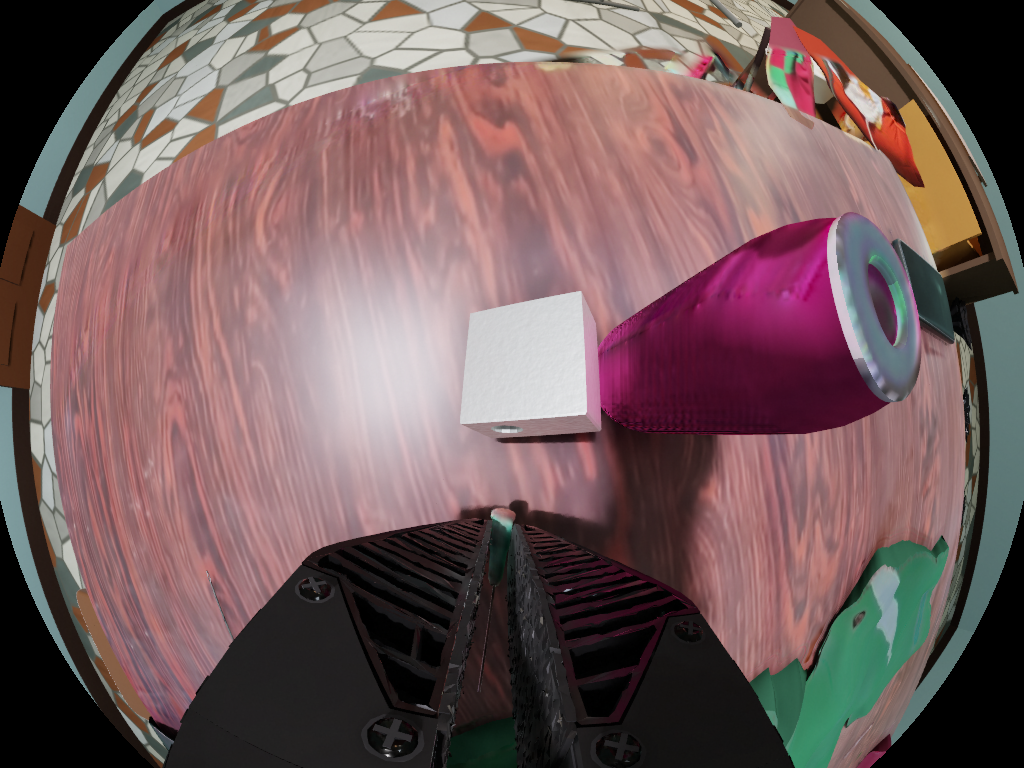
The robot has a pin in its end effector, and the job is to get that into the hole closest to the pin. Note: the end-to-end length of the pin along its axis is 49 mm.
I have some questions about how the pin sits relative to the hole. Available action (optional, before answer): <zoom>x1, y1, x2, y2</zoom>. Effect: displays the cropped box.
<zoom>350, 380, 580, 610</zoom>
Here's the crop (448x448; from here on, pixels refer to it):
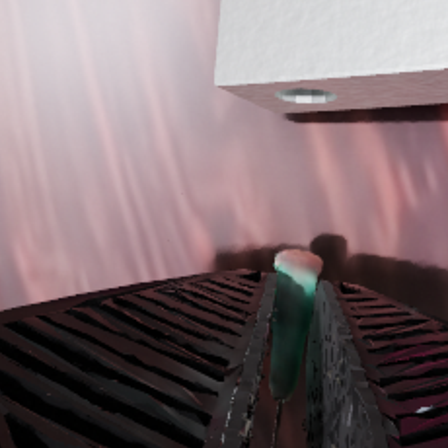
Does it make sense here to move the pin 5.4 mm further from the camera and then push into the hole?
No. That move goes the wrong way. Swing the pin's rear end 4 degrees to the right and 26 degrees further from the camera, pivoting on its leading end. Move the pin 5.4 mm nearer to the camera. Then guide it straight in.
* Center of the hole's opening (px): (306, 96)
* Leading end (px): (298, 260)
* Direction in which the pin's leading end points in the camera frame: [0.10, -0.68, 0.73]
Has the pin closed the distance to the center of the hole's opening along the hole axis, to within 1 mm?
No
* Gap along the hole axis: 23.1 mm
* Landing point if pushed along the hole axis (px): (305, 104)
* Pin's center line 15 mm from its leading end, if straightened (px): (294, 362)
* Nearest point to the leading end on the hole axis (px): (298, 260)
